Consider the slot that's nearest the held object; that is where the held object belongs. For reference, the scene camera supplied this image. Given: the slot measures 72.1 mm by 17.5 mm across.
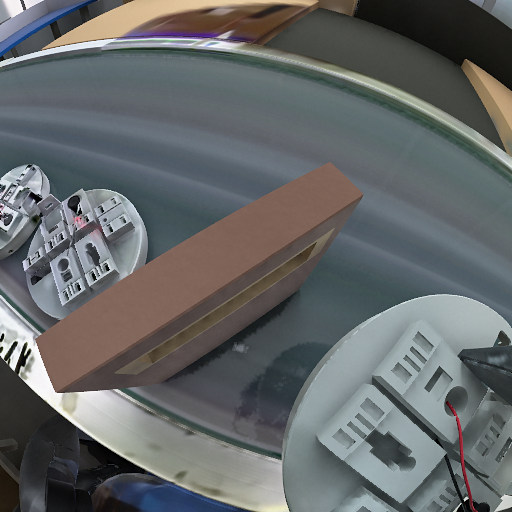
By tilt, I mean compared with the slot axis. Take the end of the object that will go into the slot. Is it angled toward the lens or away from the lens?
Away from the lens
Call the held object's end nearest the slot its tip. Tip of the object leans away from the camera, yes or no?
Yes
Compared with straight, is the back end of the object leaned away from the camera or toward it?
Toward the camera
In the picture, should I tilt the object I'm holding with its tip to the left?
No
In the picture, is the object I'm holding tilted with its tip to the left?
Yes
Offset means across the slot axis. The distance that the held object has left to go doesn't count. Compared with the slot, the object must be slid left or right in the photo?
Left
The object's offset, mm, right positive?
17 mm
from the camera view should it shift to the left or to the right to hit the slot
to the left
